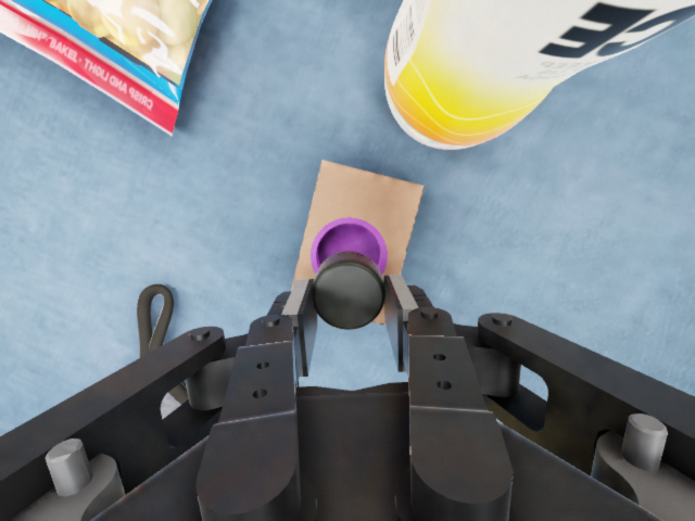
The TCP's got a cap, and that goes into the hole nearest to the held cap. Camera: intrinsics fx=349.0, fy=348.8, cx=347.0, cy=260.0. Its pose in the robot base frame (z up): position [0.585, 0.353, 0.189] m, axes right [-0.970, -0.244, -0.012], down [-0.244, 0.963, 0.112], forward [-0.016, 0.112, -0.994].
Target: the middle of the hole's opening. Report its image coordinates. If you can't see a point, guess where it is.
(348, 256)
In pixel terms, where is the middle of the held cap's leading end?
(348, 283)
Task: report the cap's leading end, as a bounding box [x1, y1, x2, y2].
[315, 250, 382, 314]
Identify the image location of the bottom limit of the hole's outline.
(348, 288)
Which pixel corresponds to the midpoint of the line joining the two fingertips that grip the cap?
(350, 305)
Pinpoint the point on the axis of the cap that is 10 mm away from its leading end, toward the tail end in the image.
(348, 291)
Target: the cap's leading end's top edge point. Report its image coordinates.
(348, 250)
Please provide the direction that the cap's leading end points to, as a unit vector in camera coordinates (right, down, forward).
[0.02, -0.25, 0.97]
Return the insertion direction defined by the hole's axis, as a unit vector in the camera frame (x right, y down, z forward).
[0.01, -0.11, 0.99]
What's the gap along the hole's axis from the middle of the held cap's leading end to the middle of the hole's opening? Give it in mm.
Unclear from nearly end-on: roughly 6 to 23 mm. A look from the side would settle it.
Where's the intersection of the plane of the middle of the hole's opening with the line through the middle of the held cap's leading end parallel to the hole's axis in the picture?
(349, 277)
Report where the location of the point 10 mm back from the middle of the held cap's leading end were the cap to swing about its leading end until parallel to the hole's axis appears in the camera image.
(348, 287)
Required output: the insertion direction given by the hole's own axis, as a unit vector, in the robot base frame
[0.00, 0.00, -1.00]
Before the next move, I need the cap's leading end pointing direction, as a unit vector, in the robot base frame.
[0.03, -0.14, -0.99]
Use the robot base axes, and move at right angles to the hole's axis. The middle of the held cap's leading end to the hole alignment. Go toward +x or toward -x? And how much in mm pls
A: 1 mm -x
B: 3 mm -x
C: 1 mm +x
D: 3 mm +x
D
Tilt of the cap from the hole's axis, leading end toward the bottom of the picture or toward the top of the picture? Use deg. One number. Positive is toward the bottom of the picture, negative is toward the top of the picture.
-8
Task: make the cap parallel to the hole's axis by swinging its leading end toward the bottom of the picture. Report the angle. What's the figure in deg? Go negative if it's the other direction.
8
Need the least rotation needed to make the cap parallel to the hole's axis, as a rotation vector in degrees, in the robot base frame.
[8, 2, 0]
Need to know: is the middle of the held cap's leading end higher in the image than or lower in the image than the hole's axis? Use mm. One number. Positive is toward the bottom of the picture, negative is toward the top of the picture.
10
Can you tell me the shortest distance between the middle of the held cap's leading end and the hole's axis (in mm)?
10 mm
